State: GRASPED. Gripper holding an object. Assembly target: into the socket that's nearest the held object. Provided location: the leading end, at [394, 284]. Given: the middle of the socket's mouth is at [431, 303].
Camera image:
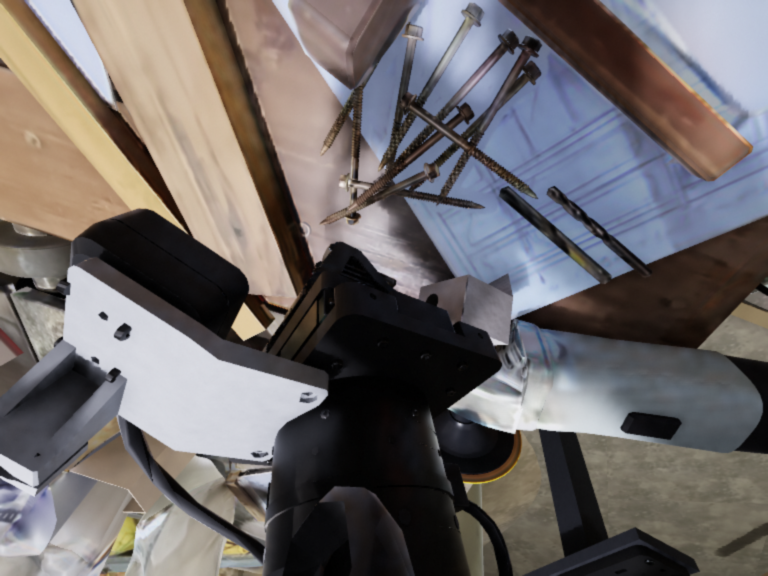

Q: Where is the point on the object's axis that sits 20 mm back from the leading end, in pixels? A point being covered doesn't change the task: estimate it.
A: [366, 272]

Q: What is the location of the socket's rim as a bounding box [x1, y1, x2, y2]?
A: [424, 293, 438, 312]

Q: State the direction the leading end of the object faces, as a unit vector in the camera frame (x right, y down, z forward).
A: [0.83, 0.36, 0.43]

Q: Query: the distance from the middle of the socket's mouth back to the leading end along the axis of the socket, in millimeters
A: 30.2

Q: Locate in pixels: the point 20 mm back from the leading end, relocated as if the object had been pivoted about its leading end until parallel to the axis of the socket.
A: [367, 272]

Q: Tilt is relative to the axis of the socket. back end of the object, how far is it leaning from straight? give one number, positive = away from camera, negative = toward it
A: +2°

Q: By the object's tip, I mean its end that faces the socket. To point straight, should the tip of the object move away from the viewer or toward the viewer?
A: away
